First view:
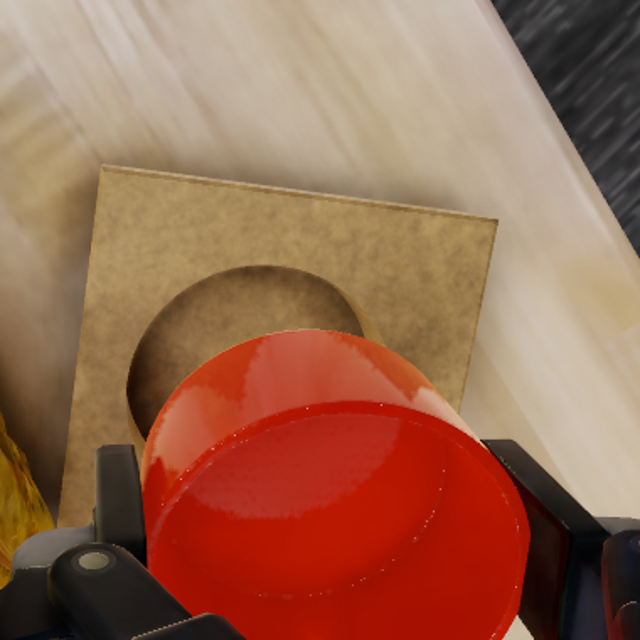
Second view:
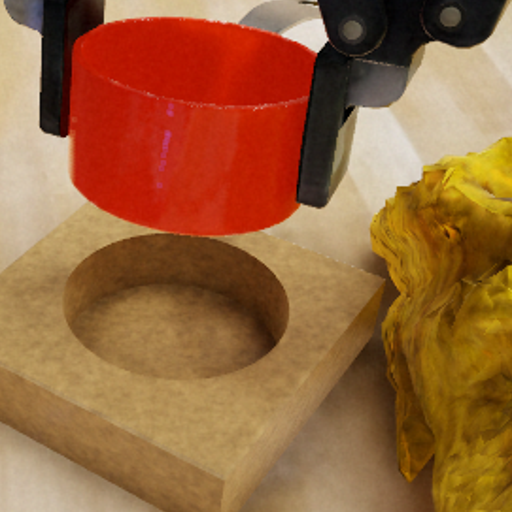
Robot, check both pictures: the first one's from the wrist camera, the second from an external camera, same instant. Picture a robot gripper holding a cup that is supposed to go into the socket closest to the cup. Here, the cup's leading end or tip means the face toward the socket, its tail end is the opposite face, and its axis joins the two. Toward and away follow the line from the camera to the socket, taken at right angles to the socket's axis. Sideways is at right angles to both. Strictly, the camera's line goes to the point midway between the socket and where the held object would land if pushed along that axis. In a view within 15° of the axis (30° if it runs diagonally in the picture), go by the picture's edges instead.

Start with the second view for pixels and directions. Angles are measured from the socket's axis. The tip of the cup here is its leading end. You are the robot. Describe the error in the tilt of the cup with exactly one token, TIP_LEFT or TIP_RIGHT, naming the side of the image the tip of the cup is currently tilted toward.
TIP_LEFT
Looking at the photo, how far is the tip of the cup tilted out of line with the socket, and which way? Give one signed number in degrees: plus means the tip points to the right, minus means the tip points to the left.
-4°
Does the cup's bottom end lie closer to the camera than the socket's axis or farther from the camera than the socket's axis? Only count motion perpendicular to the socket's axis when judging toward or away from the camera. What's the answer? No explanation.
Farther
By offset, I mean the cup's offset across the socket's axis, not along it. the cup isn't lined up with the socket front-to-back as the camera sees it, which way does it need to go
forward, toward the camera
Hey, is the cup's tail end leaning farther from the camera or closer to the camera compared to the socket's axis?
Farther
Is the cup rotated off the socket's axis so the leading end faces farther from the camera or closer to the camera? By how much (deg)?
9° closer
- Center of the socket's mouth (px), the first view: (260, 397)
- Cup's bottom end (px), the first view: (297, 470)
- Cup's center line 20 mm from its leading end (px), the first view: (318, 531)
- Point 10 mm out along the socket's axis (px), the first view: (267, 410)
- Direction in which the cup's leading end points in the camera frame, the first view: [-0.03, -0.35, 0.94]
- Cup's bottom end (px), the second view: (183, 182)
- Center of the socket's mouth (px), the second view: (174, 300)
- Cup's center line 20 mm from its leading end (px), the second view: (195, 109)
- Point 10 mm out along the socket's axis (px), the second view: (176, 272)
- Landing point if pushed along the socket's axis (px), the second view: (175, 291)
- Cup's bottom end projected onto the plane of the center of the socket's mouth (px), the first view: (265, 413)
